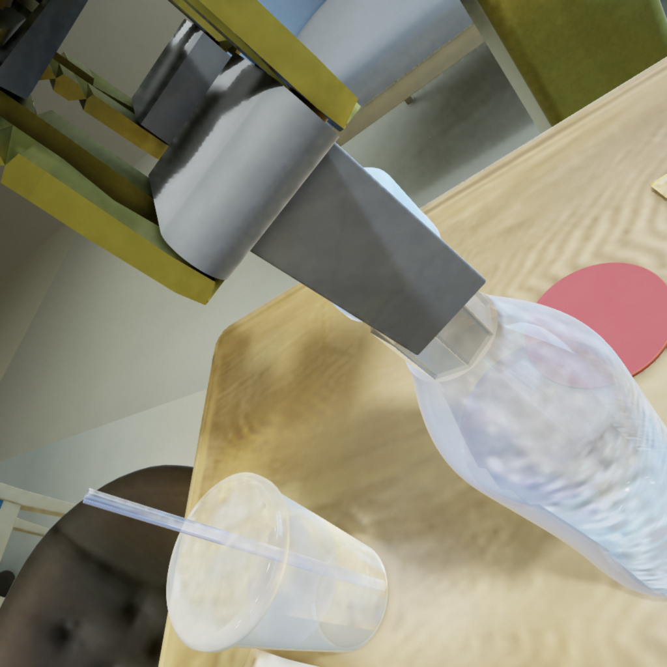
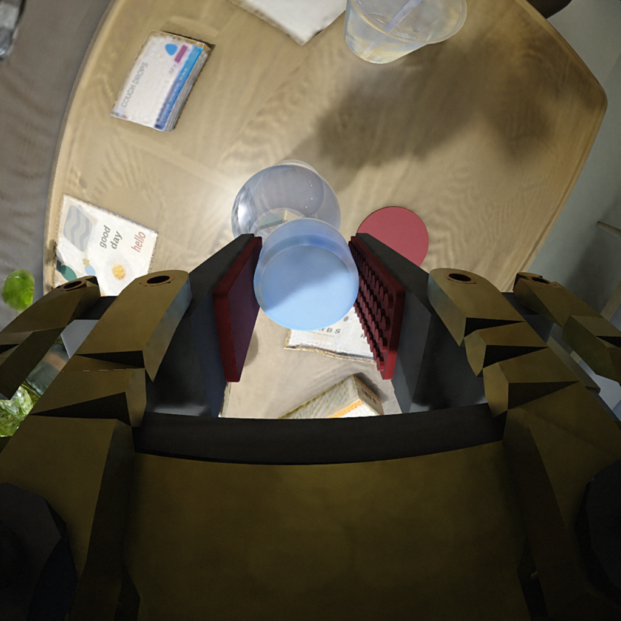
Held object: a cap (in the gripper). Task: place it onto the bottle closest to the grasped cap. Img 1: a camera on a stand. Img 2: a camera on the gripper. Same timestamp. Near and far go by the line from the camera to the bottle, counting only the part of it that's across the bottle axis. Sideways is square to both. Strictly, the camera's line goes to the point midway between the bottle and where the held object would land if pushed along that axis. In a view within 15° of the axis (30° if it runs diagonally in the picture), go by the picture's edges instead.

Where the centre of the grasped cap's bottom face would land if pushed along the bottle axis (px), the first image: (398, 279)
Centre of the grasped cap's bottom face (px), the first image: (388, 270)
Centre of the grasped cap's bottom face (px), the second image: (305, 261)

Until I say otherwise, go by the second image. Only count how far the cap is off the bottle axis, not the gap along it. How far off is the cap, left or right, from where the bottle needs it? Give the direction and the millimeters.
9.1 mm right

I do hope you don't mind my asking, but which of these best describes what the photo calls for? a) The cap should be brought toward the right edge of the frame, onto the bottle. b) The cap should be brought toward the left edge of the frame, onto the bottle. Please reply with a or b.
b
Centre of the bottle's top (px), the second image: (280, 254)
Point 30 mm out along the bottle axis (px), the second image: (274, 289)
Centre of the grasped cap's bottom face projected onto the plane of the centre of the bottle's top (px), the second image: (305, 257)
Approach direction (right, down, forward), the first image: [0.65, 0.48, 0.59]

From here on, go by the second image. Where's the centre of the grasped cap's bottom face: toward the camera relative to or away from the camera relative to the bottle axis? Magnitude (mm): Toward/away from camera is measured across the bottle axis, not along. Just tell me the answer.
Away, 0.6 mm
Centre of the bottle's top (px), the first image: (410, 298)

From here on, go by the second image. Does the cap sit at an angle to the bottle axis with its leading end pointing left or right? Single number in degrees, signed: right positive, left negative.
0
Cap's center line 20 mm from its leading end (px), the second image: (306, 285)
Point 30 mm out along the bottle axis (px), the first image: (332, 226)
